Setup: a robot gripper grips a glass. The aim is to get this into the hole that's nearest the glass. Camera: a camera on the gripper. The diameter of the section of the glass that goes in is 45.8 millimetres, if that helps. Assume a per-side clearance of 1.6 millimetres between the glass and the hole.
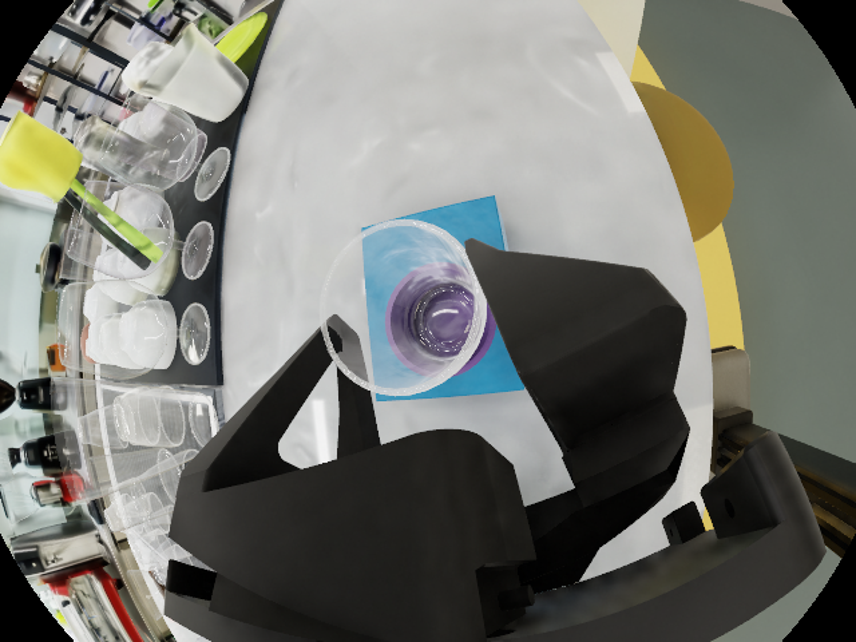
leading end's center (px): x=446, y=320
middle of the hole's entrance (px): x=437, y=319
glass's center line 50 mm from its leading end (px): x=402, y=307
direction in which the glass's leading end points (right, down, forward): [0.33, 0.08, 0.94]
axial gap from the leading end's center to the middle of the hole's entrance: 3.0 mm
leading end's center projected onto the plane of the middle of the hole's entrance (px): x=448, y=321
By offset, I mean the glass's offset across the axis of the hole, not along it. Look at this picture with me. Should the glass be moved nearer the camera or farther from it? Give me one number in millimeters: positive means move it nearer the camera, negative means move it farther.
-5.1 mm
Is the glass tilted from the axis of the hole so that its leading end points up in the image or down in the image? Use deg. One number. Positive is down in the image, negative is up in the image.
1
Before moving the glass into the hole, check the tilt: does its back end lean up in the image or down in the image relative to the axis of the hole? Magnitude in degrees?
up, 1 deg
